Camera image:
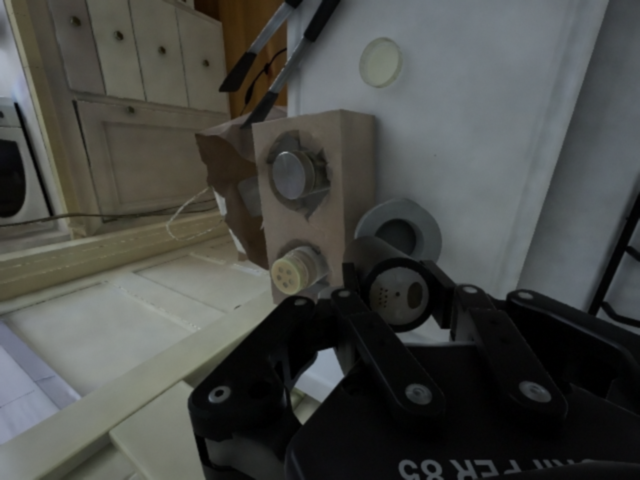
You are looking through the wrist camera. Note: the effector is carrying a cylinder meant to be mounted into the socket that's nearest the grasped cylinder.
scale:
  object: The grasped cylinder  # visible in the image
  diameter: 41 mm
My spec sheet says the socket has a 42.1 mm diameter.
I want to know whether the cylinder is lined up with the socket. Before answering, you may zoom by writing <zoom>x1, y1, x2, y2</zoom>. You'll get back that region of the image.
<zoom>280, 140, 470, 330</zoom>
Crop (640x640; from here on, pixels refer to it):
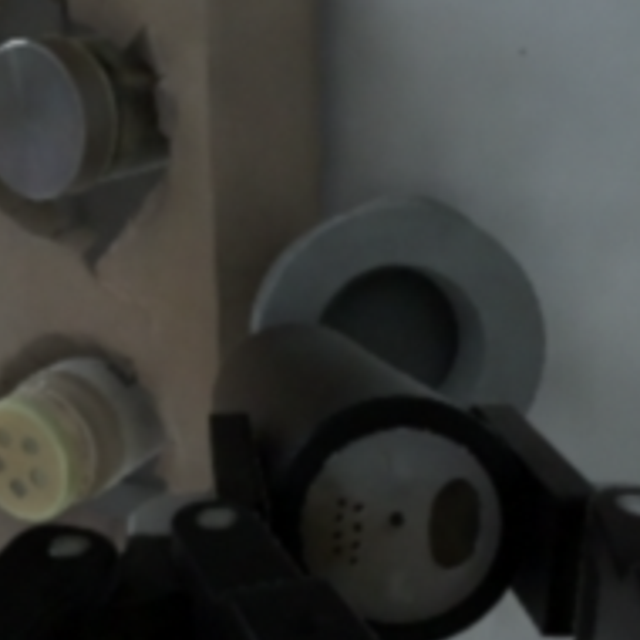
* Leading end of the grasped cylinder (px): (296, 406)
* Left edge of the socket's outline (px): (313, 347)
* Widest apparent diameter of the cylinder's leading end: 172 px
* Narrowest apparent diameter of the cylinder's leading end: 166 px
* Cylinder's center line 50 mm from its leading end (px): (337, 458)
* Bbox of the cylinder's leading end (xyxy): [210, 321, 381, 489]
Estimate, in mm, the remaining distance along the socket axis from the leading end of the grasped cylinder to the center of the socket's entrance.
Unclear from nearly end-on: roughly 0 to 17 mm. A side view would help.
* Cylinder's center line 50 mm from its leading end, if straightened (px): (316, 450)
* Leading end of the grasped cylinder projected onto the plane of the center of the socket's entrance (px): (292, 398)
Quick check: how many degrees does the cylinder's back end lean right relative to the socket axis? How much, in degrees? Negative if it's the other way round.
4.5
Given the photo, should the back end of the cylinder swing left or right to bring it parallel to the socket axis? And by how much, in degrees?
Left, 4.5°
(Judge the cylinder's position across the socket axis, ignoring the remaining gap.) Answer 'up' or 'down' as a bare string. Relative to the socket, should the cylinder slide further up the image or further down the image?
up
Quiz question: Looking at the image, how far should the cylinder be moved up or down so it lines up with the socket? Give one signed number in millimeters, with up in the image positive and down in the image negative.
+13.0 mm
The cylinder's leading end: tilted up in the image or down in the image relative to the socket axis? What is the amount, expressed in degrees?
Up, 1.7°
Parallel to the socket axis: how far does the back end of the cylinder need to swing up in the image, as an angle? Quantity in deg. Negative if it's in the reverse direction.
1.7
